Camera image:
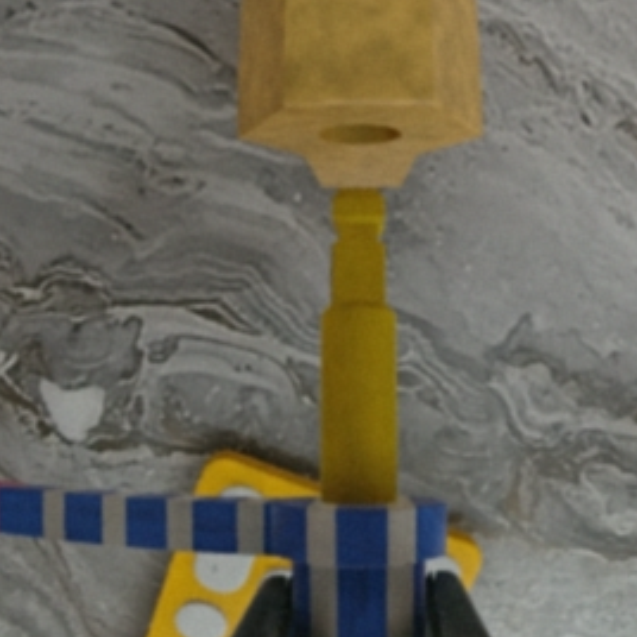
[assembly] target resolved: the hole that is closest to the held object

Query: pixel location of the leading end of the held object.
(358, 194)

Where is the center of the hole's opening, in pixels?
(359, 134)

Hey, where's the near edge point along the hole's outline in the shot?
(359, 124)

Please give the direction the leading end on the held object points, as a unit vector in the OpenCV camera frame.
[0.00, -0.99, 0.16]

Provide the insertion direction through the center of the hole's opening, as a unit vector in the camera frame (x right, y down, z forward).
[-0.01, -0.99, -0.12]

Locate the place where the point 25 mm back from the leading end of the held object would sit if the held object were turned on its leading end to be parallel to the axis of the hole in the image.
(359, 341)

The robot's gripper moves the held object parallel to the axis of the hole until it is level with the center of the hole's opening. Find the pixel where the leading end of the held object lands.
(357, 130)

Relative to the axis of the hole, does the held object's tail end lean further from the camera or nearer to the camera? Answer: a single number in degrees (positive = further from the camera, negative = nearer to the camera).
-16

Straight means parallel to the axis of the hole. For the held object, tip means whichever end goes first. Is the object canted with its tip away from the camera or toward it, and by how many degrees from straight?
Tip away from the camera, 16°
